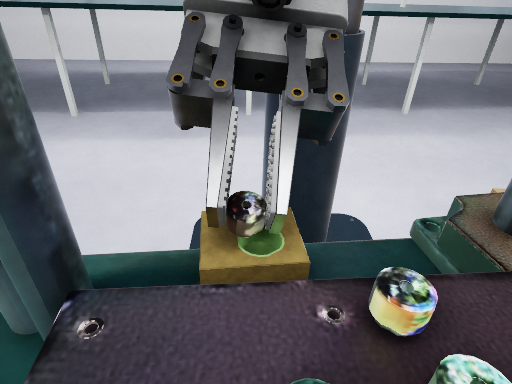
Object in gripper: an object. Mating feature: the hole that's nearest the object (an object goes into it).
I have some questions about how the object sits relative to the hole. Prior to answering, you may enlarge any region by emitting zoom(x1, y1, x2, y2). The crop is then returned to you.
zoom(200, 160, 320, 280)
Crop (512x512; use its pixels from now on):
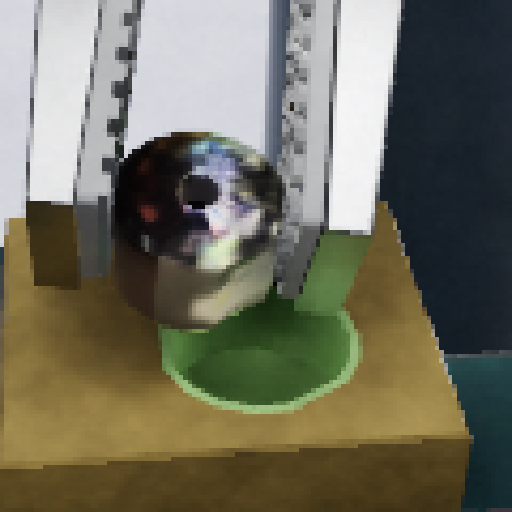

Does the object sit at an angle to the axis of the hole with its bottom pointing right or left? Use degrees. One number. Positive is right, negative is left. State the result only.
-4

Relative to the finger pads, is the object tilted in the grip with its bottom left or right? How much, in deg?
0°

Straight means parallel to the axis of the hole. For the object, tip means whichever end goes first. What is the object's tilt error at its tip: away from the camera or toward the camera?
The tip is off by 16° away from the camera.

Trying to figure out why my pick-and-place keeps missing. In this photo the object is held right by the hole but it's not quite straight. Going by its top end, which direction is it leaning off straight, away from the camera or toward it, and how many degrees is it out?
Toward the camera, 16°

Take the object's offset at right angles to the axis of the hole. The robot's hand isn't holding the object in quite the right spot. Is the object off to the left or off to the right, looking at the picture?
It's off to the left.

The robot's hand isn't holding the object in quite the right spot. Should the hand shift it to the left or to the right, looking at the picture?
It should shift it to the right.

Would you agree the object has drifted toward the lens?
No

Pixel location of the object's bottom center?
(188, 283)

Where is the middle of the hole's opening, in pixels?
(258, 340)

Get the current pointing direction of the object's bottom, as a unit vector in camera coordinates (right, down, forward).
[-0.10, 0.66, 0.74]

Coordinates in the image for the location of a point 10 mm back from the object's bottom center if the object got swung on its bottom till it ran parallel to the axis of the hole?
(188, 212)

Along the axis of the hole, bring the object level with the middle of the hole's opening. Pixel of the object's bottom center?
(187, 310)

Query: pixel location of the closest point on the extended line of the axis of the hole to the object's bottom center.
(259, 313)
